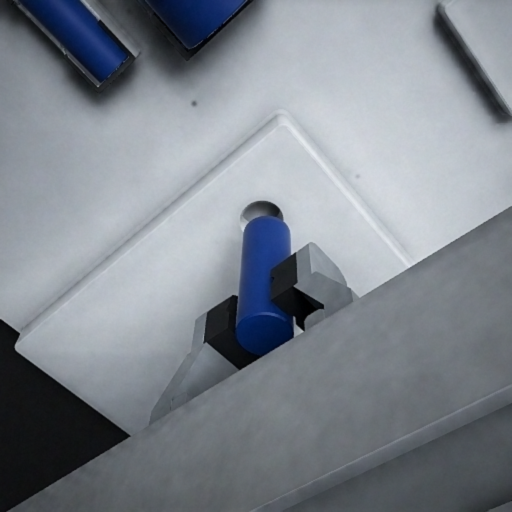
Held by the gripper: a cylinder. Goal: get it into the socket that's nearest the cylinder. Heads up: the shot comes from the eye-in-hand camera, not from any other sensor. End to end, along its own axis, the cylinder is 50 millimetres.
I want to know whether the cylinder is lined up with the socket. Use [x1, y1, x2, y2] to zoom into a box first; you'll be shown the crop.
[150, 120, 400, 370]
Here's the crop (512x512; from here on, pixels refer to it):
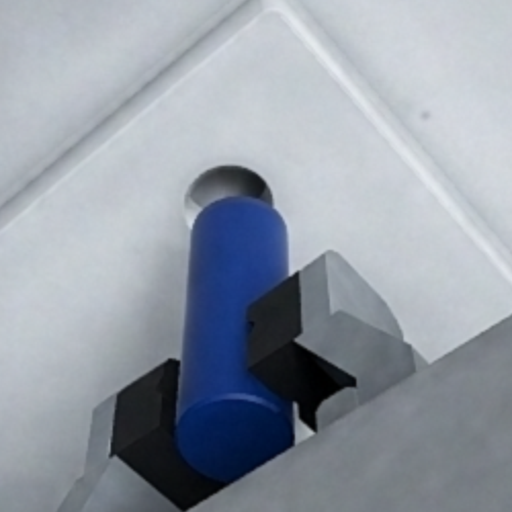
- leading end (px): (239, 235)
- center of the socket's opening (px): (228, 206)
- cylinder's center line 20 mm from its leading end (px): (237, 308)
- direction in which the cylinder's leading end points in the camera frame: [0.03, -0.59, 0.81]
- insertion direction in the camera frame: [-0.04, -0.49, 0.87]
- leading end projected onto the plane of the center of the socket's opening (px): (231, 168)
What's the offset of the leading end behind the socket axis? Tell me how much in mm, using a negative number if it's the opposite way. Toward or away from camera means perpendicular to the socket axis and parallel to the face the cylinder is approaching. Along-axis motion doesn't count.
-7.8
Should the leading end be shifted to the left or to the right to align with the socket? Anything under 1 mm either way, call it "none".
left
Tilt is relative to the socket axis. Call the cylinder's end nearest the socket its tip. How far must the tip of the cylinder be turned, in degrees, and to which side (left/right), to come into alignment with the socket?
4 degrees, left
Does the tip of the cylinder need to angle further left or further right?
Further left
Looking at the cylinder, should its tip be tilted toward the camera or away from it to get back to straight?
away
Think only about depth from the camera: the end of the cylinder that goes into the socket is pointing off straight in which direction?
Toward the camera
